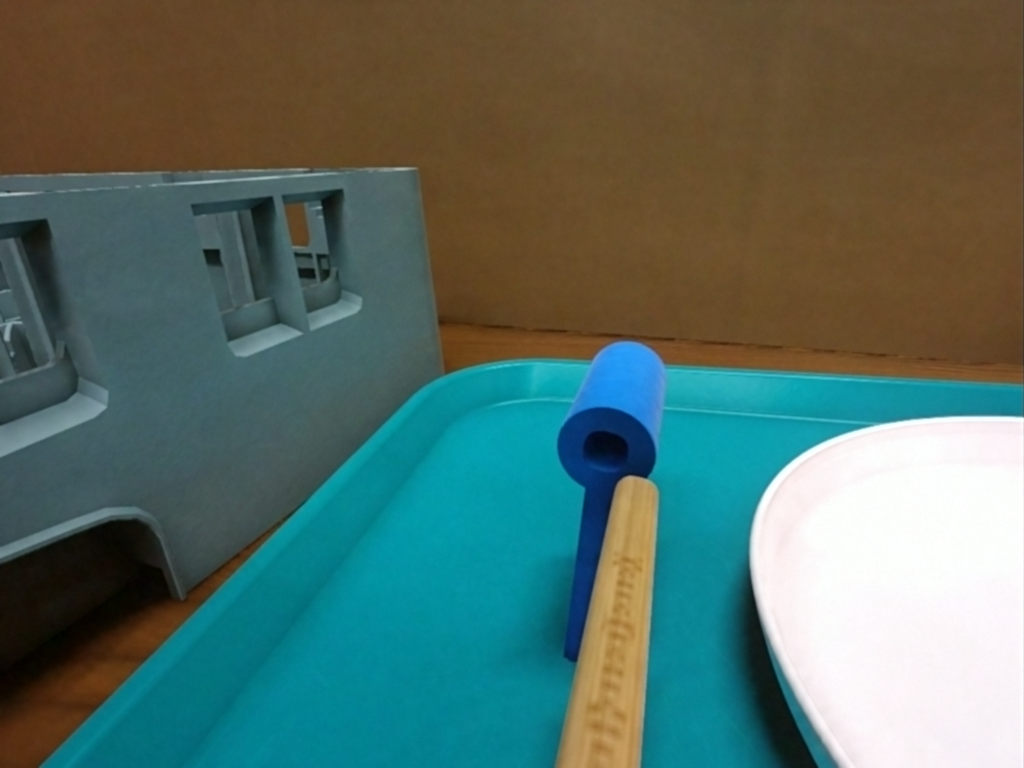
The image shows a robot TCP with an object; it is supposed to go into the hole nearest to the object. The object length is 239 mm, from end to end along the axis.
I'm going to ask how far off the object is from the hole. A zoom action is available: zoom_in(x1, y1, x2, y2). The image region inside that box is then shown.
zoom_in(490, 390, 730, 630)
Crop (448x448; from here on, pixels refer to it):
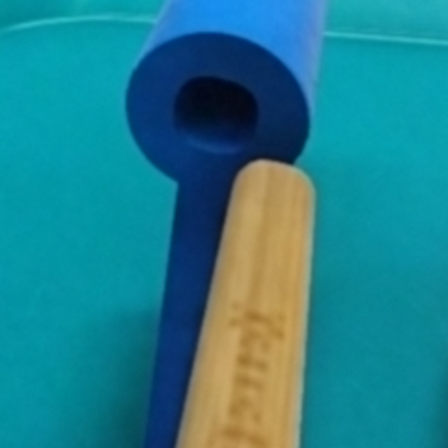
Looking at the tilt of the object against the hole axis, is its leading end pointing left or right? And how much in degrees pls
Left, 1 degree
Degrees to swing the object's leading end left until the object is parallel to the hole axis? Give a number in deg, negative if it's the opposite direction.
-1
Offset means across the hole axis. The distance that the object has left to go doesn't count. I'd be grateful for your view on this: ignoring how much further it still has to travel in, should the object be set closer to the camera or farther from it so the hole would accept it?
closer
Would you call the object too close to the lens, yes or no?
No
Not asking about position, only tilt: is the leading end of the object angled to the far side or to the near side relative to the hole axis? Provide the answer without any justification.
Far side
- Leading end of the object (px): (273, 192)
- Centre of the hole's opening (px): (215, 115)
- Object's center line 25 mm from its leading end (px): (246, 379)
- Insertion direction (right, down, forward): [0.28, -0.37, 0.89]
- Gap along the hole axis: 8.0 mm
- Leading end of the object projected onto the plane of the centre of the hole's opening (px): (281, 147)
